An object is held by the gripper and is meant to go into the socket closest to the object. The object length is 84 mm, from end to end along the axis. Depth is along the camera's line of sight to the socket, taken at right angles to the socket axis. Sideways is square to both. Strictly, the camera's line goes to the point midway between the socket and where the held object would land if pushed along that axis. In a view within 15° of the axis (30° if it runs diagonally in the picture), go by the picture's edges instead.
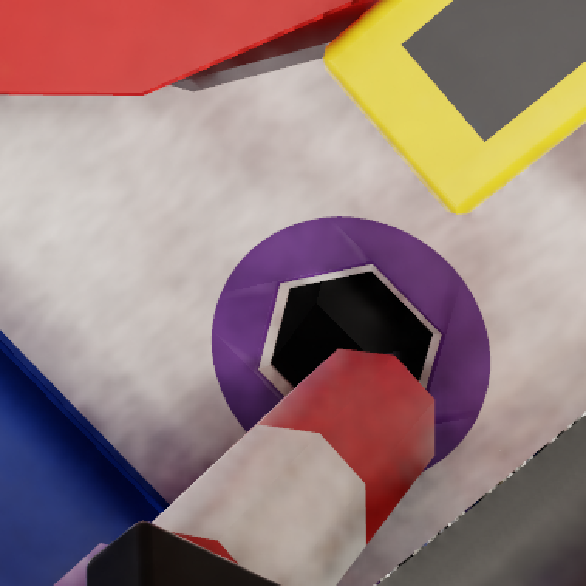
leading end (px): (392, 390)
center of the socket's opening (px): (347, 354)
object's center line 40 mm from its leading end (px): (258, 537)
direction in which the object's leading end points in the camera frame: [0.43, -0.24, 0.87]
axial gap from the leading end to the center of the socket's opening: 1.2 mm
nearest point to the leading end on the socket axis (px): (345, 357)
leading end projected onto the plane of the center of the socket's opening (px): (394, 386)
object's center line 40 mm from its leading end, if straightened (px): (316, 540)
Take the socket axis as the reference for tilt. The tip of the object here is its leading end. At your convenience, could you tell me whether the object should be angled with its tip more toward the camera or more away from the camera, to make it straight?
Away
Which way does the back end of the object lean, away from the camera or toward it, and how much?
Away from the camera, 4 degrees.
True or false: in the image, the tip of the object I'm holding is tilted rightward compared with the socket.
True
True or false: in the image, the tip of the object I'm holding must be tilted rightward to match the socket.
False
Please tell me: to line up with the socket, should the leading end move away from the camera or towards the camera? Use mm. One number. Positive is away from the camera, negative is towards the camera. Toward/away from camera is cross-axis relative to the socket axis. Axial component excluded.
-0.7
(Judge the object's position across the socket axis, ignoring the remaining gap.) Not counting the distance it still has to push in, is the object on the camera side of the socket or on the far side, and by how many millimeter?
On the far side, 0.7 mm.
